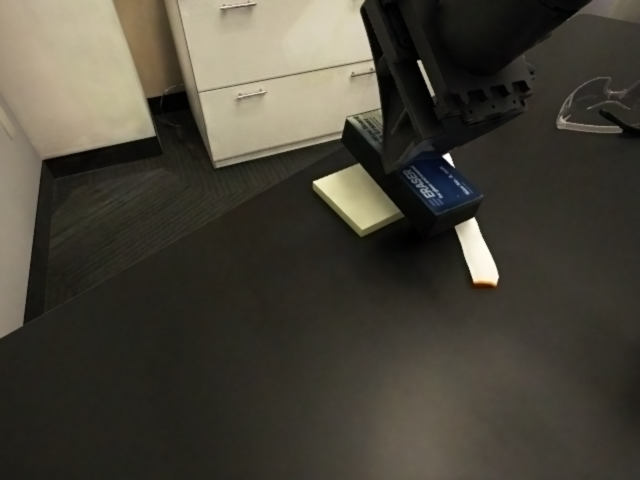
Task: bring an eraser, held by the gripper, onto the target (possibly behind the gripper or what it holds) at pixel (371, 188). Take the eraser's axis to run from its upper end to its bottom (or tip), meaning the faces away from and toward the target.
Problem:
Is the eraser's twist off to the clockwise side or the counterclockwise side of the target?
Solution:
clockwise
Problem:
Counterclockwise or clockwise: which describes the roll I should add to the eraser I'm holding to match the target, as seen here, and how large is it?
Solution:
Counterclockwise, 1.7°.
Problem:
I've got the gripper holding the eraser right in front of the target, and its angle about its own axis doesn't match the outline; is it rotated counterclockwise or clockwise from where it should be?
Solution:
It's rotated 1.7° clockwise from where it should be.
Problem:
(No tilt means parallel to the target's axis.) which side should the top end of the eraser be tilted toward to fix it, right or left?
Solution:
left
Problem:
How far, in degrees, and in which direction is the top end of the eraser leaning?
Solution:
9.7° to the right
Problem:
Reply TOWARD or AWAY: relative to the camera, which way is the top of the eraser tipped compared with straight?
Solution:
TOWARD
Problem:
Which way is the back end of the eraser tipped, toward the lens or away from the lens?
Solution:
Toward the lens
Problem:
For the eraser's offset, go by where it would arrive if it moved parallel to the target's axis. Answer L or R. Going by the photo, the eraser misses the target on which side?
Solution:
R
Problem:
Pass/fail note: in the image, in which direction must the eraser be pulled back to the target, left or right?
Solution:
Left
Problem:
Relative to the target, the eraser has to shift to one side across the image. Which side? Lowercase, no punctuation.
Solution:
left
